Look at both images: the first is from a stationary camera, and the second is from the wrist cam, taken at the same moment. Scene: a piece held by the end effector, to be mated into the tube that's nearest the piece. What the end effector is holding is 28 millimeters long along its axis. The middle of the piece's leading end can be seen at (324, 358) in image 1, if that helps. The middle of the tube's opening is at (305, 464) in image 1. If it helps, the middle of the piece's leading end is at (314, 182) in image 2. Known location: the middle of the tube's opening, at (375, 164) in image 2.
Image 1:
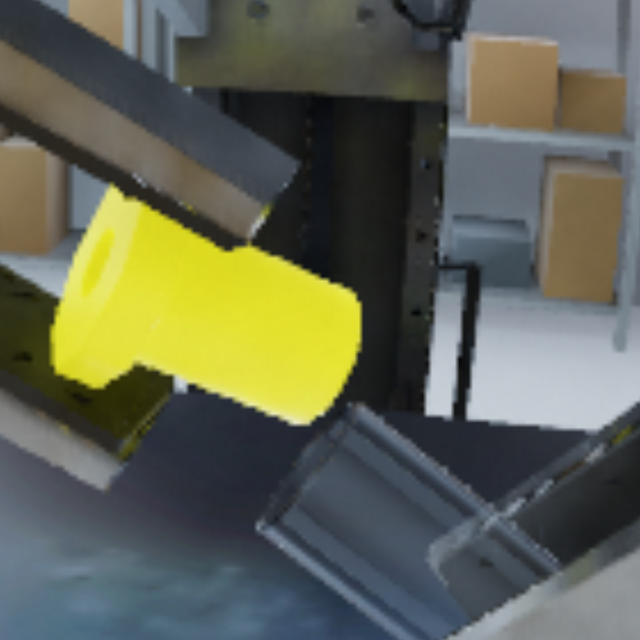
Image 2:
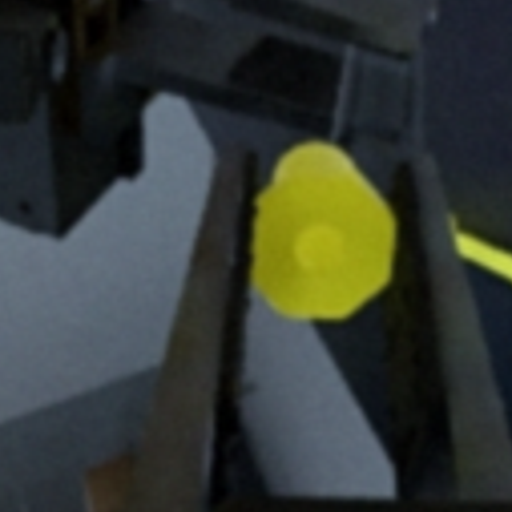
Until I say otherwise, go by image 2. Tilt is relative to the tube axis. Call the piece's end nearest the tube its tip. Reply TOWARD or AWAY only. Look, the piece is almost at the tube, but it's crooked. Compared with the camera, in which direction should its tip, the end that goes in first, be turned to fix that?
TOWARD
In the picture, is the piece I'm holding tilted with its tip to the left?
Yes
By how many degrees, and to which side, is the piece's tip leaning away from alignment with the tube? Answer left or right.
7 degrees, left
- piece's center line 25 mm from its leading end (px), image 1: (126, 275)
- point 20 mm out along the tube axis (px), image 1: (168, 359)
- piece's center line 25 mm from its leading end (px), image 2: (319, 239)
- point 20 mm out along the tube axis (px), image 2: (368, 241)
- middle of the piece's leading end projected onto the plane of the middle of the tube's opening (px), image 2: (318, 161)
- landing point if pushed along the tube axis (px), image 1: (365, 390)
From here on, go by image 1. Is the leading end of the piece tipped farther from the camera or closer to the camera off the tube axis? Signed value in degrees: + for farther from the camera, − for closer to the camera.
19
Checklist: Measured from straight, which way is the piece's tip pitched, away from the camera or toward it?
The tip is pitched 19° away from the camera.
